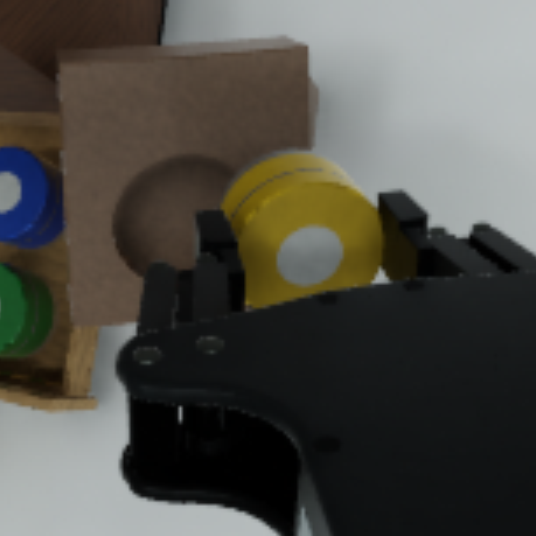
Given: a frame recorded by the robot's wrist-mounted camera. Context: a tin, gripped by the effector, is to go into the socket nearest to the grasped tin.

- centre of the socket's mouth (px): (185, 223)
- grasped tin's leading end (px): (286, 214)
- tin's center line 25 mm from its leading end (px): (308, 252)
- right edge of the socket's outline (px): (256, 218)
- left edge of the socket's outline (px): (112, 226)
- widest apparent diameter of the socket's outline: 146 px
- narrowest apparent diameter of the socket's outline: 129 px
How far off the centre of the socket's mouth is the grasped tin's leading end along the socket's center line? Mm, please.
Unclear at this size: about 15 to 42 mm. A closer look would settle it.
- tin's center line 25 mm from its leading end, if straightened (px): (317, 247)
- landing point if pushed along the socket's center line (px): (255, 180)
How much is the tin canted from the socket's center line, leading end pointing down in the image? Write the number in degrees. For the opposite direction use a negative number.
-3
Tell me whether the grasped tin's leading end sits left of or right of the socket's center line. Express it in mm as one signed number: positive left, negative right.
-21.1
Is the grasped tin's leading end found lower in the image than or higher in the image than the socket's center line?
higher
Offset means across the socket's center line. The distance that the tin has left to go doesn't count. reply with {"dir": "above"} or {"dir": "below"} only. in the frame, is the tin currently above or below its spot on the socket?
{"dir": "above"}
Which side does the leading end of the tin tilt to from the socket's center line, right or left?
right
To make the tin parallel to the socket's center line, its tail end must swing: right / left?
right
